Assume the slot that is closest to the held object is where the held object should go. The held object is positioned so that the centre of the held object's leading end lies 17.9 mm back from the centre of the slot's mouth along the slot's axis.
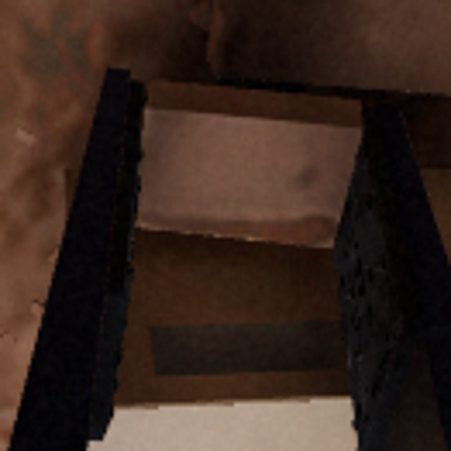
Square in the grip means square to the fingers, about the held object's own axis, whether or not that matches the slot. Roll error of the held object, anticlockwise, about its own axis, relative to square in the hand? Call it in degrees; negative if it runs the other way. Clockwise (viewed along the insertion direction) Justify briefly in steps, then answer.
Across its leading end, its midline runs from [130, 217] to [333, 233]
Square in the fingers, that would run from [130, 218] to [333, 232]
So it's rolled about 2° clockwise
Final answer: -2
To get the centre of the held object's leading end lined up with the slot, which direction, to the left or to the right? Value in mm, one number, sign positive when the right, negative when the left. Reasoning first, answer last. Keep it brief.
Leading end at [233, 225], slot at [267, 346]
Gap along the axis ≈ 17.9 mm
Pushed straight in, it lands at [224, 310]
Its miss has a component of 47.5 px to the left
Scale that way ≈ 5.99 px/mm
Offset = 47.5 / 5.99 = 7.9 mm
Final answer: +7.9
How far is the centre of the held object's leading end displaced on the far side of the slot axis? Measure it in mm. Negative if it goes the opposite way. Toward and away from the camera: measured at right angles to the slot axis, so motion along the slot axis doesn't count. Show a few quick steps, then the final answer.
Leading end at [233, 225], slot at [267, 346]
Gap along the axis ≈ 17.9 mm
Pushed straight in, it lands at [224, 310]
Its miss has a component of 31.2 px further from the camera
Scale that way ≈ 3.89 px/mm
Offset = 31.2 / 3.89 = 8.0 mm
Final answer: +8.0
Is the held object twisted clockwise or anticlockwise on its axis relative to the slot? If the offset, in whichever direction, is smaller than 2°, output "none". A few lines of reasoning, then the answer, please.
Across its leading end, its midline runs from [130, 217] to [333, 233]
Matched to the slot, that would run from [130, 226] to [331, 224]
So it's rolled about 9° clockwise
Final answer: Clockwise
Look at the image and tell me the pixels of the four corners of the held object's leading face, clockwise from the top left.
[132, 202], [332, 218], [334, 249], [128, 232]
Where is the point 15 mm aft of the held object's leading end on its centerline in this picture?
[241, 149]
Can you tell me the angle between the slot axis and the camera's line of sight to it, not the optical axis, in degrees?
49
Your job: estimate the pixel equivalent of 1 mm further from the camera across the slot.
4.0
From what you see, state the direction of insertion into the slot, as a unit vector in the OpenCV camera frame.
[-0.15, 0.81, 0.57]
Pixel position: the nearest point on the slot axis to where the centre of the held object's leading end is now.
[279, 261]
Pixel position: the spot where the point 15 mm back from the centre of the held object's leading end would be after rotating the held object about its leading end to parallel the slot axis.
[241, 147]
